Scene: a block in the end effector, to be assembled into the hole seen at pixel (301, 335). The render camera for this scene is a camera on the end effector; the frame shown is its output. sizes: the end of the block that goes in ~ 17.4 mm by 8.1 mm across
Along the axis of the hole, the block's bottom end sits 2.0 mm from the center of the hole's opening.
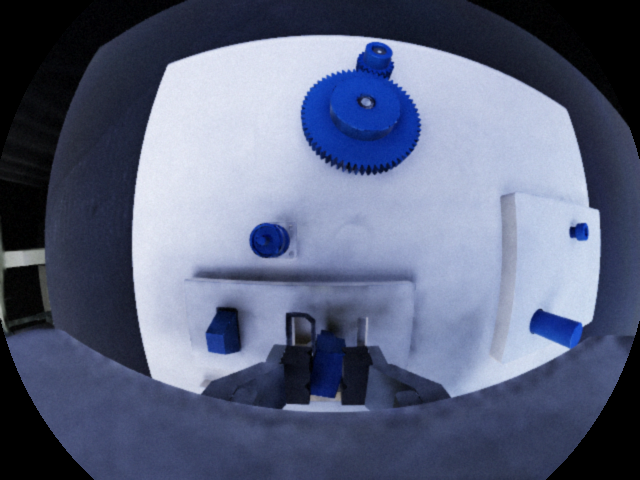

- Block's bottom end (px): (326, 347)
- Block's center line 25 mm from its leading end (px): (325, 375)
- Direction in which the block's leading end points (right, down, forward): [0.03, 0.03, 1.00]
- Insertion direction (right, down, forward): [0.02, 0.01, 1.00]
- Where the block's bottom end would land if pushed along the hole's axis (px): (325, 345)
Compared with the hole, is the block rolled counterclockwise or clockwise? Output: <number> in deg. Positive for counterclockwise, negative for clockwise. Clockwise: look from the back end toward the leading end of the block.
-11
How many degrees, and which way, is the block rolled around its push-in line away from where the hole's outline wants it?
11° clockwise.
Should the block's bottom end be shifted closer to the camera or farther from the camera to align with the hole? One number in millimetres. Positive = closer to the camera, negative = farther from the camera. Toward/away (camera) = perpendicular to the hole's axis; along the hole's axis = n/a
+4
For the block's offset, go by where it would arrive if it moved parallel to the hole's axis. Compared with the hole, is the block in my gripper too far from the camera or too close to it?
It's too far from the camera.
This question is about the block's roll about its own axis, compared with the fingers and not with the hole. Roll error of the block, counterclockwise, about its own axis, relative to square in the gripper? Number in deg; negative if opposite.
-11
